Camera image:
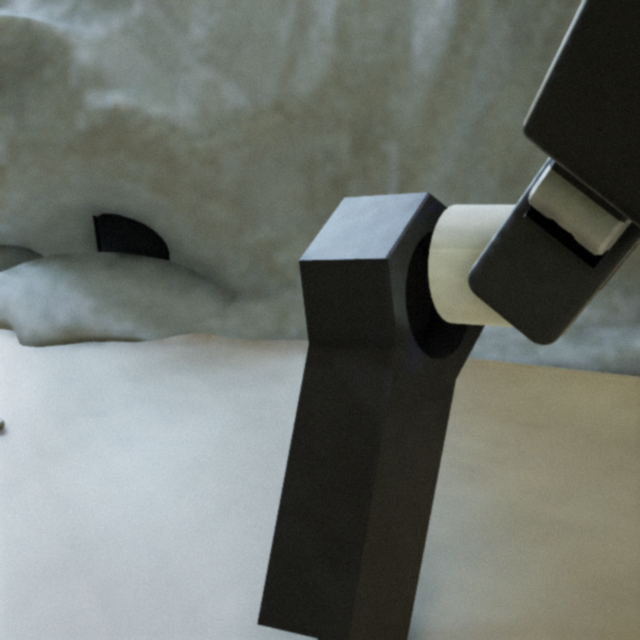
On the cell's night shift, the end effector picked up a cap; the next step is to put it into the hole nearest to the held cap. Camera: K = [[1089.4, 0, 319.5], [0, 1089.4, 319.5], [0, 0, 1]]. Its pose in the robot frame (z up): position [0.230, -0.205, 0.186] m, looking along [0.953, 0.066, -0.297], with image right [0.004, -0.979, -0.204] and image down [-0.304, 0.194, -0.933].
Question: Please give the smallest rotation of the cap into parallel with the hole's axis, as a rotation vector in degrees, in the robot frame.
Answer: [-3, 2, -3]
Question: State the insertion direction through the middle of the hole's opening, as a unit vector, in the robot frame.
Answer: [0.57, 0.82, 0.00]
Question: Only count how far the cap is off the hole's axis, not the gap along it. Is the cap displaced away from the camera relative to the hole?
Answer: No
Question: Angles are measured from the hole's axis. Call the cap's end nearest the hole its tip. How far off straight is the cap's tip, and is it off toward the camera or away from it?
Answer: 4°, toward the camera
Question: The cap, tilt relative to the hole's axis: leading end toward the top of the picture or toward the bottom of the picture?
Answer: up
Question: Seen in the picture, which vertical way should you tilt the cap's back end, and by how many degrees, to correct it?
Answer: Up, 3°
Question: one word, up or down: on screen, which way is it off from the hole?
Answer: up
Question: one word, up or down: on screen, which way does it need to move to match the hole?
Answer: down
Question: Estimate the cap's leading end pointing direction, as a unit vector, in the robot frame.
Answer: [0.53, 0.85, 0.07]
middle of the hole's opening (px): (440, 294)
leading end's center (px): (455, 264)
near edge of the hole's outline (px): (405, 295)
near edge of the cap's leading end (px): (428, 263)
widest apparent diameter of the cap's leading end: 118 px
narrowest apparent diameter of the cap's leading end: 52 px
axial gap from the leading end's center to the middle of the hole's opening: 7 mm
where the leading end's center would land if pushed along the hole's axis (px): (426, 264)
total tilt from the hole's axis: 5 degrees
